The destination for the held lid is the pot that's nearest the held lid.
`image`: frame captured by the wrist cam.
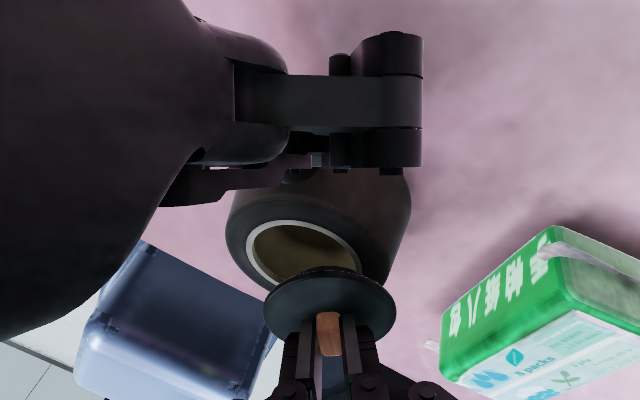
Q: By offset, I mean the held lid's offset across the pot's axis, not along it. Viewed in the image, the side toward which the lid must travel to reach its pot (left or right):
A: Left
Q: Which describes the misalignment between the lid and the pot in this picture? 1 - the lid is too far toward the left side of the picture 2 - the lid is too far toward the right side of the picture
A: 2
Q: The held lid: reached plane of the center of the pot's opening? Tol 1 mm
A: No
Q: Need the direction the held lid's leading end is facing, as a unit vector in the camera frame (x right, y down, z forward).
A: [0.02, -0.65, 0.76]
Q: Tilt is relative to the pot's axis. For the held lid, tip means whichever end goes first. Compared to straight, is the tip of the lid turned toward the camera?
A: No
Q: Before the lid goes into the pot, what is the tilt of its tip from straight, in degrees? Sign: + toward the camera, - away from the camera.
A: -5.4°
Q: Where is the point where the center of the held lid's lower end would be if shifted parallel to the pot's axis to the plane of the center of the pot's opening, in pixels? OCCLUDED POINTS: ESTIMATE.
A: (335, 271)
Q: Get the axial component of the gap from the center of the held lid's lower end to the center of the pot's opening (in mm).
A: 14 mm
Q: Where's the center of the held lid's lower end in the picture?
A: (329, 294)
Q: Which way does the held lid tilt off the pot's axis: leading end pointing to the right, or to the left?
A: Left
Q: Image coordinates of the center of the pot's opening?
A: (302, 262)
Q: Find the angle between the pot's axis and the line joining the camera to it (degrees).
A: 54.1°
